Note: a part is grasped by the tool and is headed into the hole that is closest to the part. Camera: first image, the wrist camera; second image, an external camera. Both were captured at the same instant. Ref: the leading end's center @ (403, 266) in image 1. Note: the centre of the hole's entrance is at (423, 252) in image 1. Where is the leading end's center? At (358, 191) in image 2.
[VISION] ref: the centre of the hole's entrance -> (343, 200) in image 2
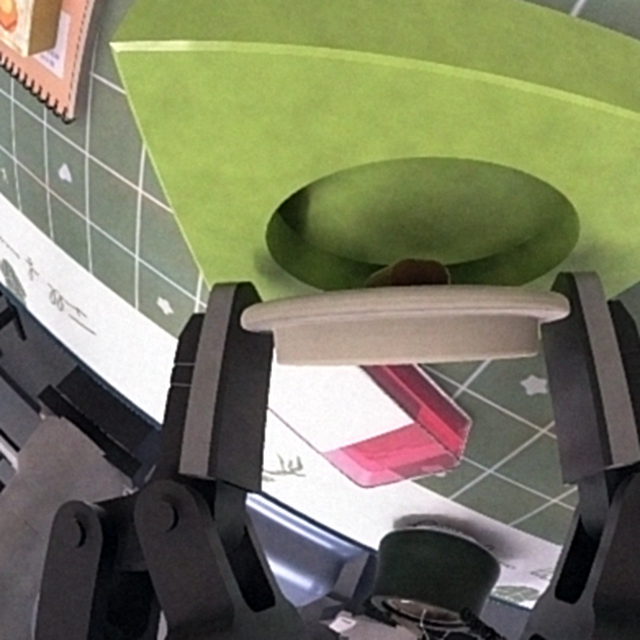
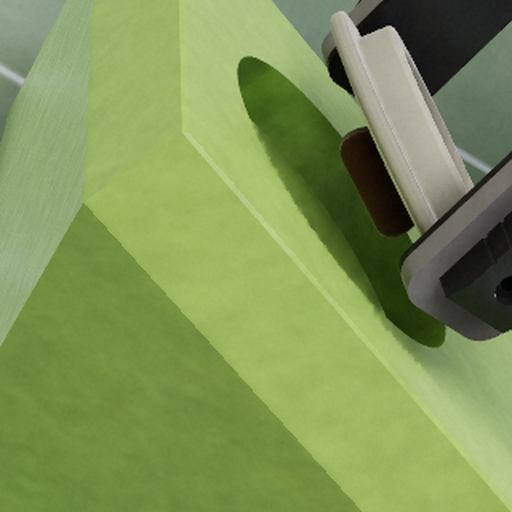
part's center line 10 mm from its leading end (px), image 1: (405, 319)
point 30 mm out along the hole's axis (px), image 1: (429, 403)
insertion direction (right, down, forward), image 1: [-0.03, -0.92, 0.38]
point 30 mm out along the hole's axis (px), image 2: (479, 107)
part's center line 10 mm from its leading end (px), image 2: (409, 167)
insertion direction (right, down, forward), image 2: [-0.81, 0.55, 0.18]
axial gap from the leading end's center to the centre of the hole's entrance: 4.3 mm
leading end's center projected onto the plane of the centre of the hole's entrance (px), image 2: (338, 205)
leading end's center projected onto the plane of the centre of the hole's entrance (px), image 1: (403, 246)

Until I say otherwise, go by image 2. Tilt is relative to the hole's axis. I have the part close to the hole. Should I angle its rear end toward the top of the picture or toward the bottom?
Top

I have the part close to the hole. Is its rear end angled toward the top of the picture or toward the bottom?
Bottom

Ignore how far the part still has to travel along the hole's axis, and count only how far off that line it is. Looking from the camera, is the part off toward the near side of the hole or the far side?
Near side

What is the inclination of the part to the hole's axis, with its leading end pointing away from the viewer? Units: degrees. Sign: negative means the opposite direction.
-8

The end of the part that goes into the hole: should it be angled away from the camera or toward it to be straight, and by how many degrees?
Away from the camera, 8°
